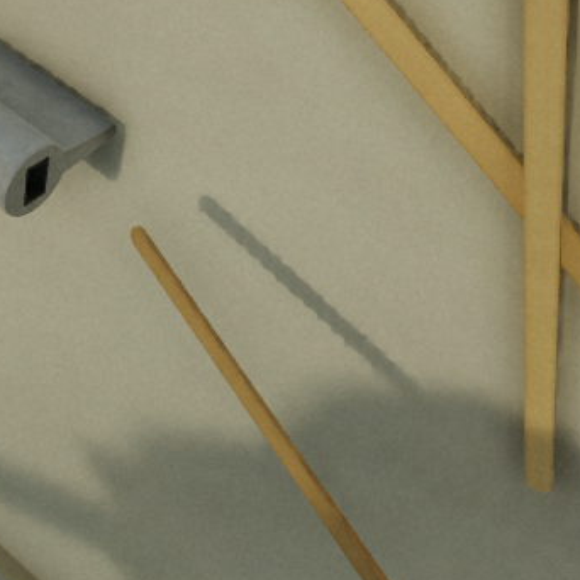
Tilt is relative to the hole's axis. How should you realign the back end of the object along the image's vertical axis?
Tilt it up

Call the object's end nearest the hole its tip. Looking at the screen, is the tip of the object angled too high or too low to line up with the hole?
Too high

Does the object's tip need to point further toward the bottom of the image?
Yes

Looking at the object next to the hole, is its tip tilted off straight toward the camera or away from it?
Its tip is tilted off away from the camera.

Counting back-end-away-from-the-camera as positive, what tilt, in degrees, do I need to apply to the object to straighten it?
6 degrees

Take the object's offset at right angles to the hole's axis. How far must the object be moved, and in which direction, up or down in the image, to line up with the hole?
4 mm down

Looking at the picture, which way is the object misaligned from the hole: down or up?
Up
